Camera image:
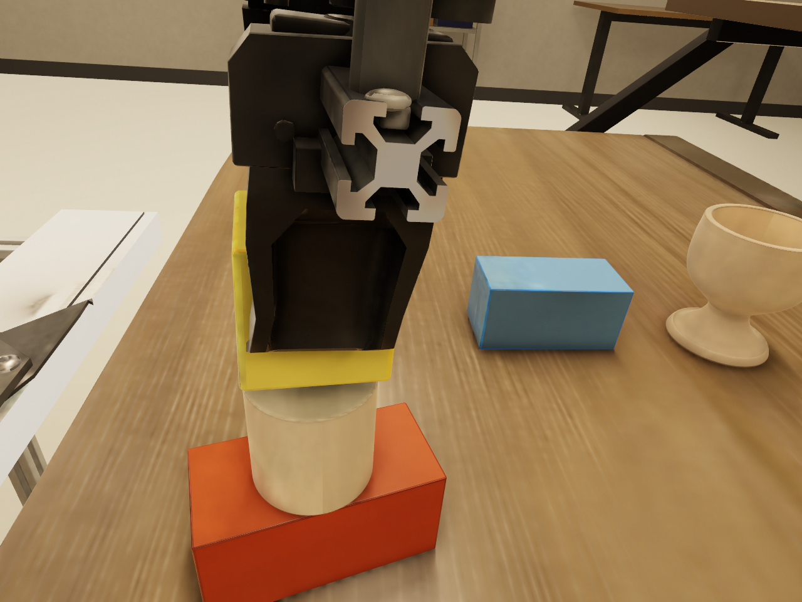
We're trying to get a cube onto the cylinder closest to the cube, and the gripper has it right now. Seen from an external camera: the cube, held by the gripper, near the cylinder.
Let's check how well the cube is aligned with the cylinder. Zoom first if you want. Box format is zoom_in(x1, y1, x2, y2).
zoom_in(230, 190, 500, 460)
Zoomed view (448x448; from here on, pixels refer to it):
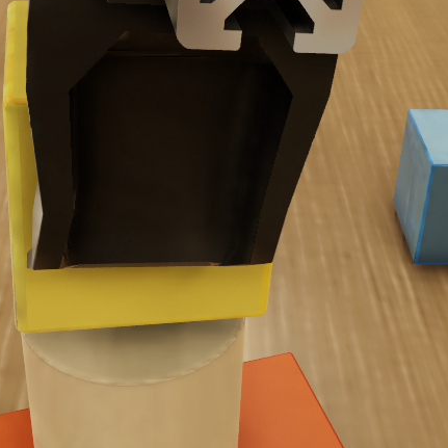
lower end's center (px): (134, 254)
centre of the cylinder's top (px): (134, 302)
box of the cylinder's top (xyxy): [19, 237, 245, 382]
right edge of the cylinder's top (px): (246, 297)
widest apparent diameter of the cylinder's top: 227 px
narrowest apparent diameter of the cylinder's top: 144 px
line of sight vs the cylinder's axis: 50.2°
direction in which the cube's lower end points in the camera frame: [-0.11, 0.86, 0.51]
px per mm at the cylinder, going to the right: 7.6
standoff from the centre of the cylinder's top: 7.5 mm
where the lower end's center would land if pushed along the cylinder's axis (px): (135, 299)

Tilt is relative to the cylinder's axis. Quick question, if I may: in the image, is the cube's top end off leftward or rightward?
It is off 2.2° rightward.

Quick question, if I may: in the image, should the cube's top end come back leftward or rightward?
It should come back 2.2° leftward.

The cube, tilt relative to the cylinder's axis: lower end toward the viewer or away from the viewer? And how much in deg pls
1.2° toward

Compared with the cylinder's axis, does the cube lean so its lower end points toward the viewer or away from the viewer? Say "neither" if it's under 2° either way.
neither

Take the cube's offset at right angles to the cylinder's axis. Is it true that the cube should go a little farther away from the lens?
No

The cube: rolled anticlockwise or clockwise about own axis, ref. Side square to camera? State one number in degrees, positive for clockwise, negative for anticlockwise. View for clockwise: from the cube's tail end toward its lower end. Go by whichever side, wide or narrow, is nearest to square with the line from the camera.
-6.3
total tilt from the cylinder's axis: 2.6°
